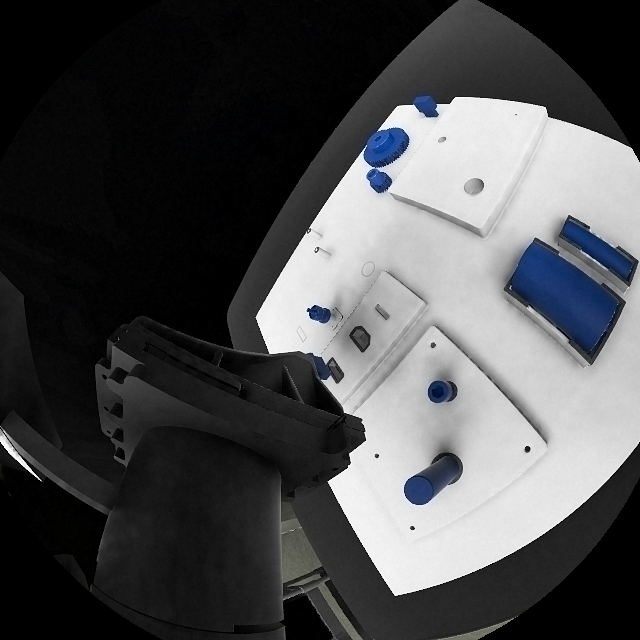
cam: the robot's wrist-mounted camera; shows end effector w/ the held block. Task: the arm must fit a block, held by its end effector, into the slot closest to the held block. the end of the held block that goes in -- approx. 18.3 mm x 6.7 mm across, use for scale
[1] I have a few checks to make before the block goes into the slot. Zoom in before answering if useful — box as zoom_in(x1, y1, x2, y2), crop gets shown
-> zoom_in(300, 310, 400, 410)
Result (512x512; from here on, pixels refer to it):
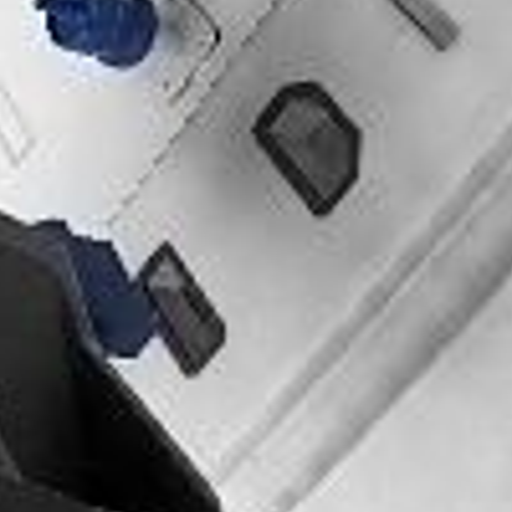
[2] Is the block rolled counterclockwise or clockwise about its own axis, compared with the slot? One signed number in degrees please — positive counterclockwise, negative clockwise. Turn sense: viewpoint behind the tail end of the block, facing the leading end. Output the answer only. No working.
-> -3
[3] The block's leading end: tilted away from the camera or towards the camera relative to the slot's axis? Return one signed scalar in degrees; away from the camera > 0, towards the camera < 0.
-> 0
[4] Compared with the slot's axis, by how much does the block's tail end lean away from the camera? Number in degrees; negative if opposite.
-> 0
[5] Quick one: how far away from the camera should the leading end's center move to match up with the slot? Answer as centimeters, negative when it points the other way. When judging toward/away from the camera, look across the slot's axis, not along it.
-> 0.98
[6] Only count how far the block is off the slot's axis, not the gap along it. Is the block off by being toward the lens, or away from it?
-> Toward the lens, 9.8 mm.
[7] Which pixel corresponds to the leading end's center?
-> (122, 299)
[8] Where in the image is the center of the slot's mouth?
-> (177, 308)
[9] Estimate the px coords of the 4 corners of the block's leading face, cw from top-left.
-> (110, 240), (160, 330), (134, 359), (86, 269)
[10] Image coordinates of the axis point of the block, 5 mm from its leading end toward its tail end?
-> (97, 296)
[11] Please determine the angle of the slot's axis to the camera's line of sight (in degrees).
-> 45°
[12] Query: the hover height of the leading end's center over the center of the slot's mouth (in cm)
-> 2.19 cm
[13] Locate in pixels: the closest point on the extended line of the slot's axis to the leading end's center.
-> (80, 293)
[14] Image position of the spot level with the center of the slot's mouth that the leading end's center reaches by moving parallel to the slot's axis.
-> (220, 313)
